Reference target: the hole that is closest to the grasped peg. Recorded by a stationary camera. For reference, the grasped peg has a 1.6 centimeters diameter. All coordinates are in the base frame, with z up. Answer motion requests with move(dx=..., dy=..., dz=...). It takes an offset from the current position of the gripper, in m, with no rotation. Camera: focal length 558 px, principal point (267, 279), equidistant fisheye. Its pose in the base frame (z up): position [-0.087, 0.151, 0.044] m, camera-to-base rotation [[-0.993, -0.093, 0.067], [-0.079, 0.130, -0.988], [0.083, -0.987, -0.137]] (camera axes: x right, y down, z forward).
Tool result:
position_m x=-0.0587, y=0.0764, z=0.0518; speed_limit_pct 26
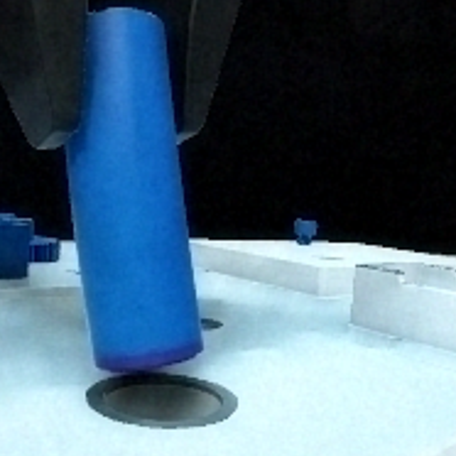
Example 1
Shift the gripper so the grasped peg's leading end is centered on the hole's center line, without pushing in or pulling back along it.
move(dx=-0.0025, dy=0.0013, dz=0.0000)
